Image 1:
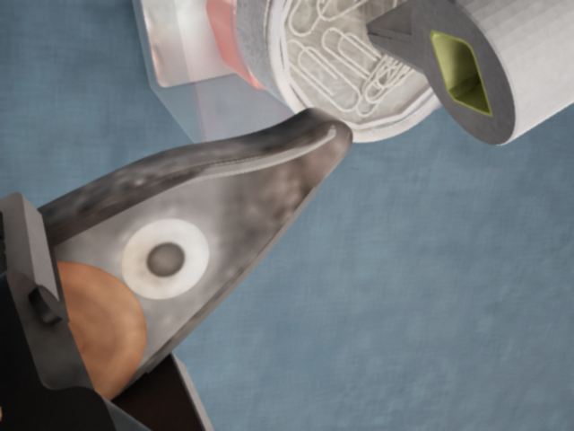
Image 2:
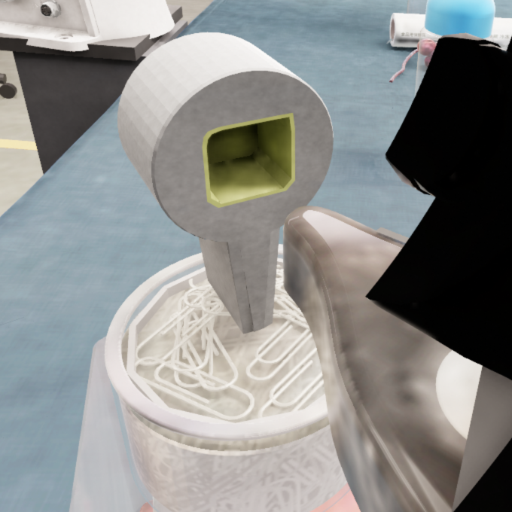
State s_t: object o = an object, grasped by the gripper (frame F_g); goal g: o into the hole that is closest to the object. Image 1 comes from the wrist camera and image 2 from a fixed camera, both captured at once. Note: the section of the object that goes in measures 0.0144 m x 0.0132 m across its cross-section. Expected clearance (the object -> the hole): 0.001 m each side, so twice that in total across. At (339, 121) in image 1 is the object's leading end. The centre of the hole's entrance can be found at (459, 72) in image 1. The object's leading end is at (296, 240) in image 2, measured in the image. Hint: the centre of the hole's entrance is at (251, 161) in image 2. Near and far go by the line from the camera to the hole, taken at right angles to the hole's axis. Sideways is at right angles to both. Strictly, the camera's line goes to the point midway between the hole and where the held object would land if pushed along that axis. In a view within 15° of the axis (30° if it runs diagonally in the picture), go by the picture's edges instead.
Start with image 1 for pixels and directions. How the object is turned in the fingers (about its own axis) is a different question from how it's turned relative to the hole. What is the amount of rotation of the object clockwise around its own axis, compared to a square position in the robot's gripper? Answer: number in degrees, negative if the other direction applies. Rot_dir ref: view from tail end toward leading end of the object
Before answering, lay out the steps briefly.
Across its leading end, its midline runs from (333, 109) to (345, 132)
Square in the fingers, that would run from (333, 109) to (345, 132)
So it's rolled about 0°
=> 0
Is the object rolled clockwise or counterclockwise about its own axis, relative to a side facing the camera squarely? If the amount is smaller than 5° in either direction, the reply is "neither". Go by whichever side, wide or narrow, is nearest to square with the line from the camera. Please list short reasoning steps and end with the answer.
Across its leading end, its midline runs from (333, 109) to (345, 132)
Square to the camera, that would run from (331, 109) to (348, 133)
So it's rolled about 30° clockwise
=> Clockwise
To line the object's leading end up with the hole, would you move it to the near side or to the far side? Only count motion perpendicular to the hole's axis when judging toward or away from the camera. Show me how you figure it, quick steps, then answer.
Image 1: leading end at (339, 121), hole at (459, 72)
Image 2: leading end at (296, 240), hole at (251, 161)
Let g be the gap along the axis, d the offset away from image 1's camera, and s the offset downward in image 1
s ≈ -4.1 mm
In image 1 it looks 24.4 mm out along the axis: 0.91 g + 0.41 d + 0.01 s = 24.4
In image 2 it looks 12.9 mm out along the axis: 0.58 g + 0.81 d + 0.11 s = 12.9
Solving: g = 28.7 mm, d = -4.1 mm
=> Far side
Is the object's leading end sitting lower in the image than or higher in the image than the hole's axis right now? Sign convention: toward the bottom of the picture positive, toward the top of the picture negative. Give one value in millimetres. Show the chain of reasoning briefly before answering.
Leading end at (339, 121), hole at (459, 72)
Gap along the axis ≈ 28.7 mm
Pushed straight in, it lands at (457, 51)
Its miss has a component of 19.7 px toward the top of the picture
Scale that way ≈ 4.82 px/mm
Offset = 19.7 / 4.82 = 4.1 mm
=> -4.1
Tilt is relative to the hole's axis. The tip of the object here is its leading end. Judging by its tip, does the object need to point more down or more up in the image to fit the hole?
down
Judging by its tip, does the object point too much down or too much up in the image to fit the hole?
up
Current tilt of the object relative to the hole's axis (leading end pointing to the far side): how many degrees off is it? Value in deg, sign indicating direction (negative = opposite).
0
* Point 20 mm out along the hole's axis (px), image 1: (380, 120)
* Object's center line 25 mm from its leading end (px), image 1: (238, 194)
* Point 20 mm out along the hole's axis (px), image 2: (301, 212)
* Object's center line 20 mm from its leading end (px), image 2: (379, 312)
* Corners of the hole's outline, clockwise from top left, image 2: (205, 132), (291, 116), (291, 186), (211, 206)
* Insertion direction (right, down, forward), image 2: [-0.58, -0.47, 0.66]
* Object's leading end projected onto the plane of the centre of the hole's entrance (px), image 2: (222, 159)
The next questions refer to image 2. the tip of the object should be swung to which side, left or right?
right
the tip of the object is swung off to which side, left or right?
left
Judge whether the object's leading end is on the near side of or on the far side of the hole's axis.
Near side
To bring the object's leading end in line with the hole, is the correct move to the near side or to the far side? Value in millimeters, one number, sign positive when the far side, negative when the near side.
+4.5
